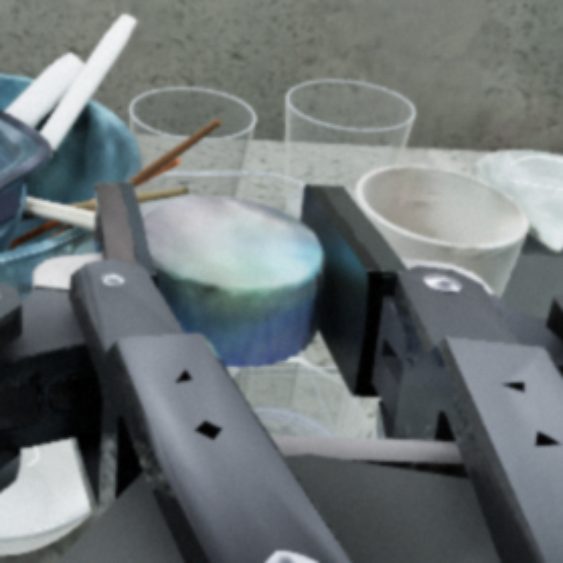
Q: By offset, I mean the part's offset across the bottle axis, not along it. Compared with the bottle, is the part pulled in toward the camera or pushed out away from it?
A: Pushed out
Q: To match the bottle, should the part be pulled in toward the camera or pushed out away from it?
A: Pulled in
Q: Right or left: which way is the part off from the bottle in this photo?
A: It's off to the left.
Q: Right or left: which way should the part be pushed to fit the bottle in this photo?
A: It should be pushed to the right.
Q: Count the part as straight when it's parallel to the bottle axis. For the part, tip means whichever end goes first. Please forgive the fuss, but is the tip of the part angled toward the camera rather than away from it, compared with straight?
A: Yes
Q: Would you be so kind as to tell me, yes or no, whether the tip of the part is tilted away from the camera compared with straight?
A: No
